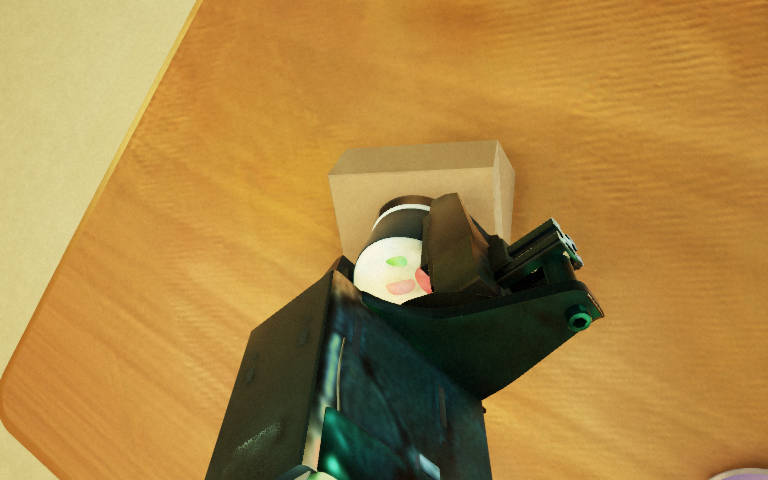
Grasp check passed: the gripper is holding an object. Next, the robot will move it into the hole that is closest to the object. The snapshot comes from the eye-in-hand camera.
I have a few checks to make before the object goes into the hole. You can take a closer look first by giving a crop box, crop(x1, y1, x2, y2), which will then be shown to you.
crop(290, 130, 510, 350)
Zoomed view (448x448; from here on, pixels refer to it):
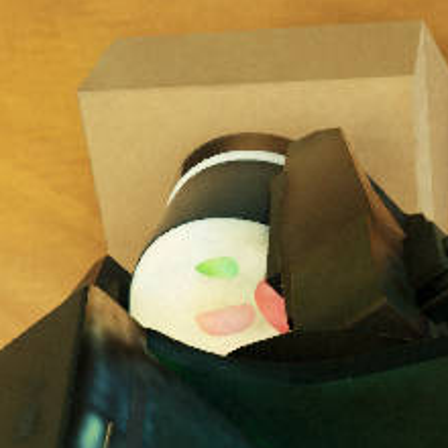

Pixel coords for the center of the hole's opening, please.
(268, 226)

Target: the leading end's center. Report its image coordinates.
(263, 240)

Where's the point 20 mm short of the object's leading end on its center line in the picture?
(247, 297)

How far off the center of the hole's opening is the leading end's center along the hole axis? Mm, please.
4.3 mm

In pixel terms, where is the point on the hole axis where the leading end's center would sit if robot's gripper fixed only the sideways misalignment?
(264, 239)

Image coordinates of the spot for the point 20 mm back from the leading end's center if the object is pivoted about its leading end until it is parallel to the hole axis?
(241, 307)

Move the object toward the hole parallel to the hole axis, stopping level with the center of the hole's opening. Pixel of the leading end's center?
(268, 227)

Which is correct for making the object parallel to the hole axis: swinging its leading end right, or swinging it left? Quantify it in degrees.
1.1° right

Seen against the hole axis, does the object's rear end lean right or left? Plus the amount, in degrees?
1.1° right

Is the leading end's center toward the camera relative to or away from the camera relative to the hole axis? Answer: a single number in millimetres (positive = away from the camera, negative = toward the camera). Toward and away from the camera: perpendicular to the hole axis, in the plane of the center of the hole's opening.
0.2

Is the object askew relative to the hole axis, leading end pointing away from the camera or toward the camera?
away

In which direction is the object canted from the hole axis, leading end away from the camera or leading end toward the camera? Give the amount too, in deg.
5.4° away

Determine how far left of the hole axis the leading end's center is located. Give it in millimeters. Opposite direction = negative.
0.1
